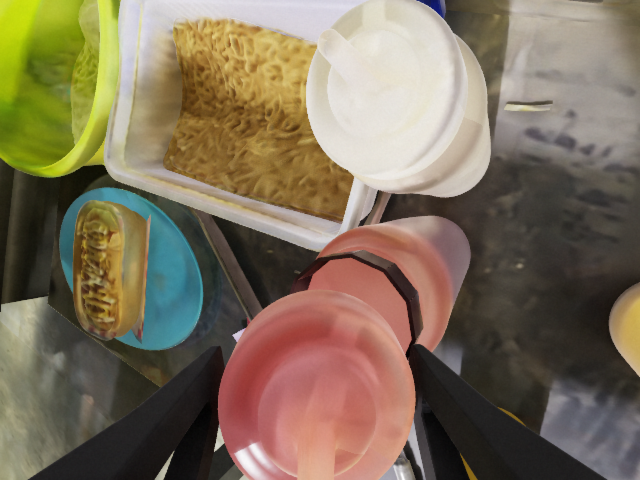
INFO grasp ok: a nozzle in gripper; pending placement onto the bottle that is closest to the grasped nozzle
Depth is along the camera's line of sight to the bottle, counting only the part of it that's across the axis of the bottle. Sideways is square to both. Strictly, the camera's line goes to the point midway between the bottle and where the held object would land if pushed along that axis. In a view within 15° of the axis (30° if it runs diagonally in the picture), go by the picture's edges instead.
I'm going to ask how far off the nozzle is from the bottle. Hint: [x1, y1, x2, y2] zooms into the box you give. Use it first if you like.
[150, 120, 510, 480]
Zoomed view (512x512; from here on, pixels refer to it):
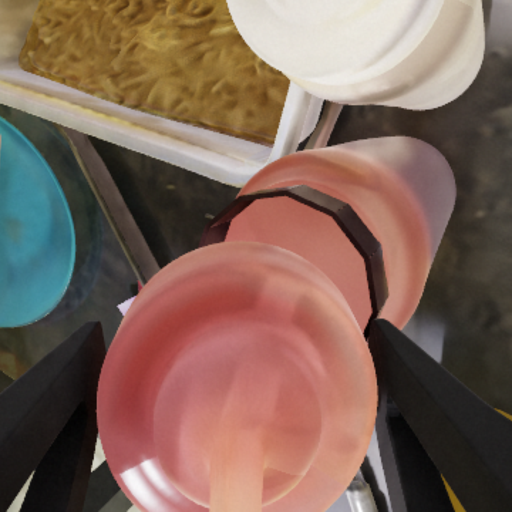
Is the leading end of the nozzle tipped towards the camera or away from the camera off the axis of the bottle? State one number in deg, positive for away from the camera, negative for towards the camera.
19
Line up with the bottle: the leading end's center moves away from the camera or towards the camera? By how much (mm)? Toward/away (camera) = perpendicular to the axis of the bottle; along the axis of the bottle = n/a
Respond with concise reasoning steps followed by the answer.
Leading end at (237, 368), bottle at (276, 288)
Gap along the axis ≈ 21.4 mm
Pushed straight on, it lands at (274, 331)
Its miss has a component of 29.0 px away from the camera
Scale that way ≈ 3.44 px/mm
Offset = 29.0 / 3.44 = 8.4 mm
Final answer: towards, 8.4 mm
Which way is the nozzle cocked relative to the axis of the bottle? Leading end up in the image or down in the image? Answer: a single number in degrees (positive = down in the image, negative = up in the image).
-18
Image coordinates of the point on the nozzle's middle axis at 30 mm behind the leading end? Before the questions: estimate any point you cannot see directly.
(235, 461)
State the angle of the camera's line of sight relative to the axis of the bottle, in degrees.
29 deg
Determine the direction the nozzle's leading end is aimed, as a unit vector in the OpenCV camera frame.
[0.00, -0.10, 0.99]
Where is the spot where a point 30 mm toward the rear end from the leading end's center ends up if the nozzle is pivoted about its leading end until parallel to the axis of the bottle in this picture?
(155, 448)
